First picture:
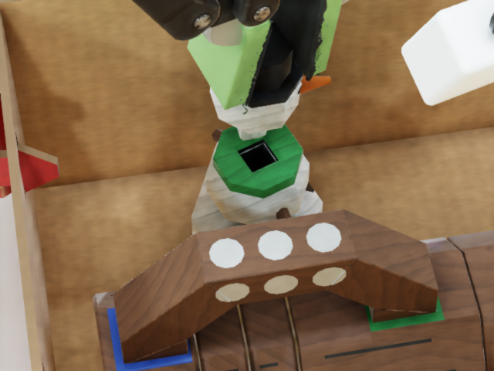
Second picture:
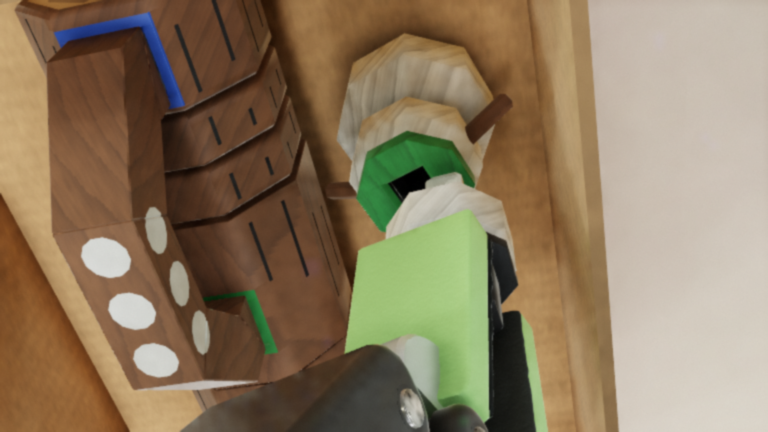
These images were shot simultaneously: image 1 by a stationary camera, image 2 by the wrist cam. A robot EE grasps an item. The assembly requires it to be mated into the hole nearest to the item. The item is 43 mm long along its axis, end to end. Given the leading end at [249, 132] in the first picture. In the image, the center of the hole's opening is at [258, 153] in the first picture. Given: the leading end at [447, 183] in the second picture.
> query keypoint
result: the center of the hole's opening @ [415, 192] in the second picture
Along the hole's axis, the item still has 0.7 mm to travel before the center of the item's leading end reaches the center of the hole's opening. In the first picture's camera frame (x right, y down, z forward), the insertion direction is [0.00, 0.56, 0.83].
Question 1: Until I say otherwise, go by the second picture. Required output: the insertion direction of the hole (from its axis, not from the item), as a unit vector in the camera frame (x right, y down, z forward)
[0.04, -0.55, 0.83]
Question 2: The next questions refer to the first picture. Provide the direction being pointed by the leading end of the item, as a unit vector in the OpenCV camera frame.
[-0.08, 0.56, 0.83]
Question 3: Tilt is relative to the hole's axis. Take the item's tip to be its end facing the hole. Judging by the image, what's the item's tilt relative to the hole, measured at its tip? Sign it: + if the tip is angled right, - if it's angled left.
-4°
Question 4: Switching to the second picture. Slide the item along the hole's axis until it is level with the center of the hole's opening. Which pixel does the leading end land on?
[447, 182]
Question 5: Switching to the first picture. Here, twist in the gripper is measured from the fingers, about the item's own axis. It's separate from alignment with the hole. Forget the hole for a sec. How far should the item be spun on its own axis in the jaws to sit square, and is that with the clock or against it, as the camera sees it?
14 degrees against the clock
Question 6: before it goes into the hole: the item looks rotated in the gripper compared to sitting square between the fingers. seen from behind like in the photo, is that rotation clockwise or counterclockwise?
clockwise
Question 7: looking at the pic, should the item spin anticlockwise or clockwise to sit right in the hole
anticlockwise
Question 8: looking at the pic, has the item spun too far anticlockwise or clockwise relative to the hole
clockwise
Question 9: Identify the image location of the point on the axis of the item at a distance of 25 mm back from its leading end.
[256, 81]
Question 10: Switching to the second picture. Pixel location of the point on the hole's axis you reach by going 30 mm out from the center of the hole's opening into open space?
[414, 274]
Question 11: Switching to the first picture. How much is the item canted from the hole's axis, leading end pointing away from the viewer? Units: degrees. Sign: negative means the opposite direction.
0
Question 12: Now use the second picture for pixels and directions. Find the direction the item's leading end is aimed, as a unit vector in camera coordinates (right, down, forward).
[0.04, -0.62, 0.79]
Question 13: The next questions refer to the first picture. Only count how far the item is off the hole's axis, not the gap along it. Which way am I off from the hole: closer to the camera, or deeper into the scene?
Deeper into the scene.
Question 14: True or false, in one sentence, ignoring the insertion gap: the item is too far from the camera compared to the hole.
True, it is too far from the camera.
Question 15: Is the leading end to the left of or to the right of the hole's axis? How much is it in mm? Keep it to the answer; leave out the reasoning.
Left, 2.7 mm
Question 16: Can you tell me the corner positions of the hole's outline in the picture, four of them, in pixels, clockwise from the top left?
[234, 147], [264, 133], [281, 158], [251, 172]
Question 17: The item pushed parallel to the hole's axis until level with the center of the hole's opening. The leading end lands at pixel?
[249, 133]
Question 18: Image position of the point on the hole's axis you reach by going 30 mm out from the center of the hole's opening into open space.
[258, 91]
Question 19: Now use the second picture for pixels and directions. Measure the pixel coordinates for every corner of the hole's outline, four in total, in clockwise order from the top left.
[383, 185], [423, 165], [446, 199], [407, 218]
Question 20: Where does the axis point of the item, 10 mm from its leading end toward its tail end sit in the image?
[448, 211]
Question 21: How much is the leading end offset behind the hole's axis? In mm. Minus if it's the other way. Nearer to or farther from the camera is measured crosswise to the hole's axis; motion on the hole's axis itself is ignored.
-2.6
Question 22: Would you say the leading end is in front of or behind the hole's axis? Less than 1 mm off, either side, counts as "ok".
In front
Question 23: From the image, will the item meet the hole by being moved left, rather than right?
Yes
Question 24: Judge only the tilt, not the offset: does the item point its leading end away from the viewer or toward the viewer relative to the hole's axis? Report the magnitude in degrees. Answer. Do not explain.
Toward, 4°
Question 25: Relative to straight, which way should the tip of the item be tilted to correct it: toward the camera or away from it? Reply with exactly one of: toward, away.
away
